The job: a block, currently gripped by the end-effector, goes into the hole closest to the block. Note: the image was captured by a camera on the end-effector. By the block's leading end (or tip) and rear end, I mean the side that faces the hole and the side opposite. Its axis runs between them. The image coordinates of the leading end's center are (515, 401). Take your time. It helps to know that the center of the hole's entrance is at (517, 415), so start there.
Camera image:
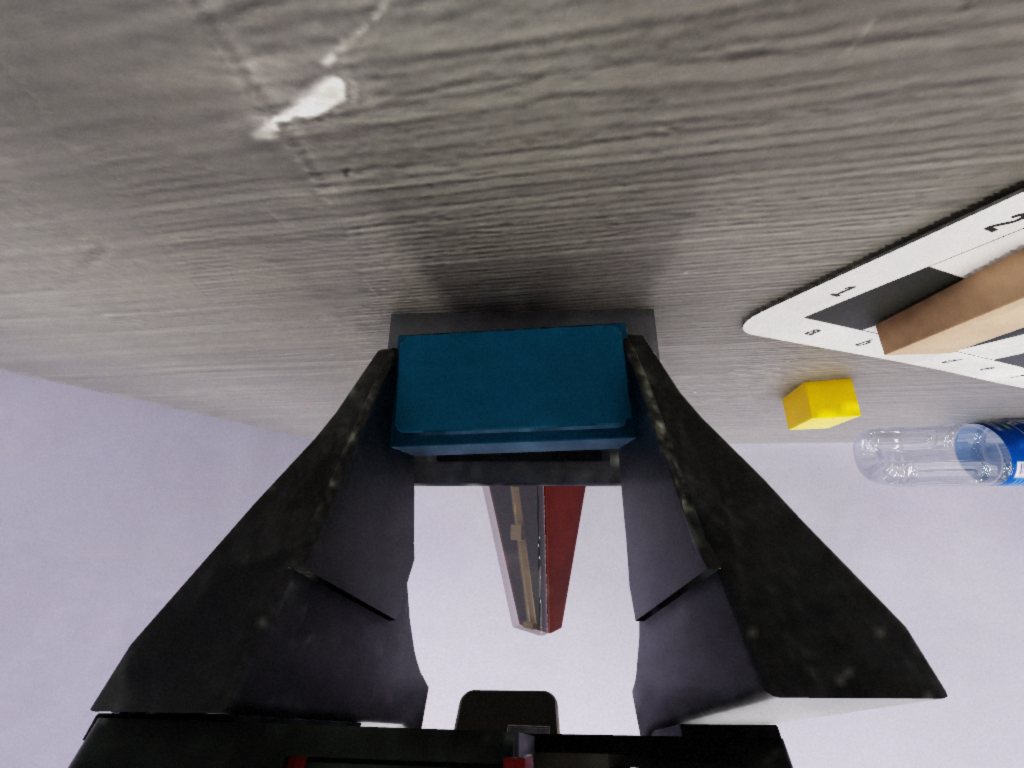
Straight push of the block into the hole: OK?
Yes. It's lined up and straight, so push it straight in.
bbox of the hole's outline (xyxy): [426, 371, 610, 461]
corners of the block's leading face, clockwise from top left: (419, 360), (612, 350), (624, 448), (413, 456)
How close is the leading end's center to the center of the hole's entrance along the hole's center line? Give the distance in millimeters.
Hard to tell when looking along the axis: about 12 to 27 mm. A look from the side would help.
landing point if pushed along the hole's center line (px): (517, 415)
